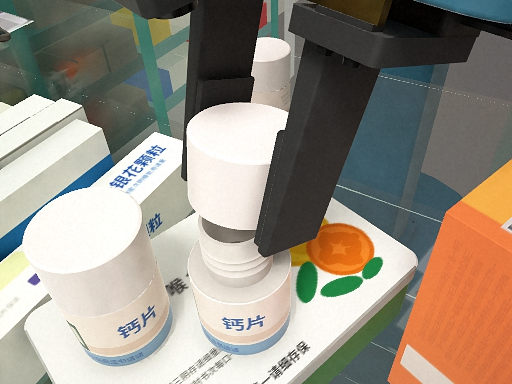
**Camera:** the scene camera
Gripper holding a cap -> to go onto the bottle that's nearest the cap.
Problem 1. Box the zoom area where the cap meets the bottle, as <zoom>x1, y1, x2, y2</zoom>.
<zoom>150, 90, 340, 280</zoom>
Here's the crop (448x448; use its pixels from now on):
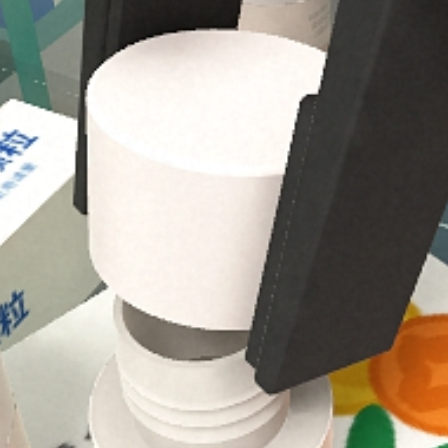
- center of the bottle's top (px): (199, 301)
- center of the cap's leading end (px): (222, 244)
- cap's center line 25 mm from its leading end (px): (232, 100)
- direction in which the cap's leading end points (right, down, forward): [-0.07, 0.80, 0.59]
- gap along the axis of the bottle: 3.8 mm
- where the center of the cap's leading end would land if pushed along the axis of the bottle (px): (223, 262)
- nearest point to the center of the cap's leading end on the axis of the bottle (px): (197, 284)

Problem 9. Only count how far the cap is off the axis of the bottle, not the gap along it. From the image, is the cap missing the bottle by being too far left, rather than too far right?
No

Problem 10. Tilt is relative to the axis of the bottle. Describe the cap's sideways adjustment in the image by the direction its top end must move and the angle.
Left, 7°

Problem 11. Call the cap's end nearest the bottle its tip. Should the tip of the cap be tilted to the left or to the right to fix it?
The tip should be tilted to the right.

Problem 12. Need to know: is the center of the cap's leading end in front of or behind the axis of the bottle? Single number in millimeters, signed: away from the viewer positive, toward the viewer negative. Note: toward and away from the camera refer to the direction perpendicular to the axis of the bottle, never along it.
7.9

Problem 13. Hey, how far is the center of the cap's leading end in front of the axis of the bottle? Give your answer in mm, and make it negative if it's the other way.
-7.9

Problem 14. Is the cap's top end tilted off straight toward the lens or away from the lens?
Away from the lens, 6 degrees.
